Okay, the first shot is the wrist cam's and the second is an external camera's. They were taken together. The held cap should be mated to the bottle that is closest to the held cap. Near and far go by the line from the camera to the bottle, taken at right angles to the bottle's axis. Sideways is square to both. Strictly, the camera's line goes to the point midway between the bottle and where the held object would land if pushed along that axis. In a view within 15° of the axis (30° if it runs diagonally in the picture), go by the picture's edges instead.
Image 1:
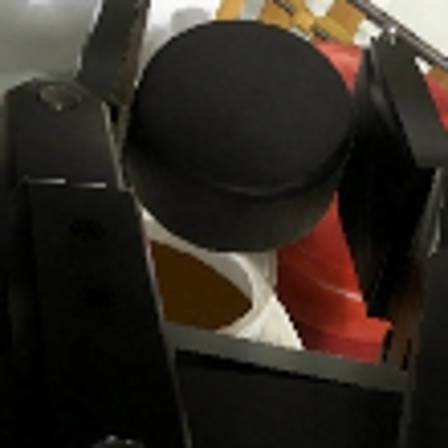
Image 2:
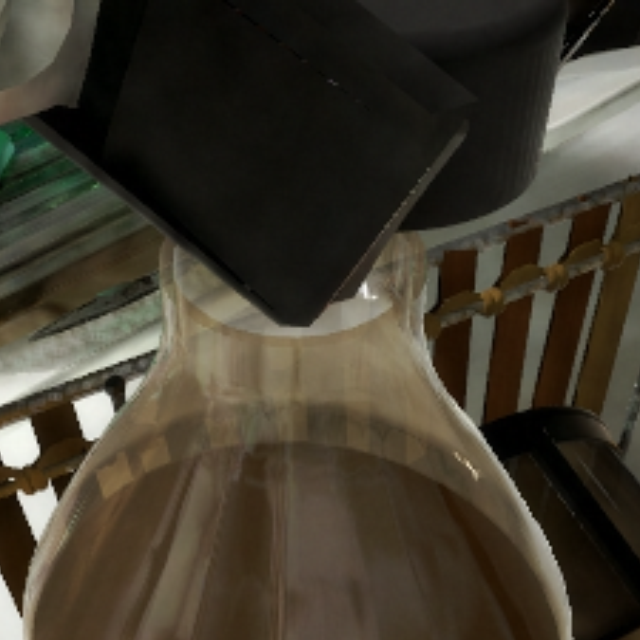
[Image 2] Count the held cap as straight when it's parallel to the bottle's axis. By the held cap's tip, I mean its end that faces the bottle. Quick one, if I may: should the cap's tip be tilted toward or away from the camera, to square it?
Away
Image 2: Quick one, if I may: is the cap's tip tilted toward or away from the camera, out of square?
Toward
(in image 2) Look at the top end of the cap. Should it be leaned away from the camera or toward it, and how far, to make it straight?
Toward the camera, 5.0 degrees
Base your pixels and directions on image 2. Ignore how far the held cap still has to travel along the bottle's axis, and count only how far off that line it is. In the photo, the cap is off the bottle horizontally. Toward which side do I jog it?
The left side
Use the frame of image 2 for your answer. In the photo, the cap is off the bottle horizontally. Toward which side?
The right side
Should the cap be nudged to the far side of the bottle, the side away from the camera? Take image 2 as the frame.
Yes
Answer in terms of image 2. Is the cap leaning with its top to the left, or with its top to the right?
Top to the right
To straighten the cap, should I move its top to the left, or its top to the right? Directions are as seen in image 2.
Top to the left
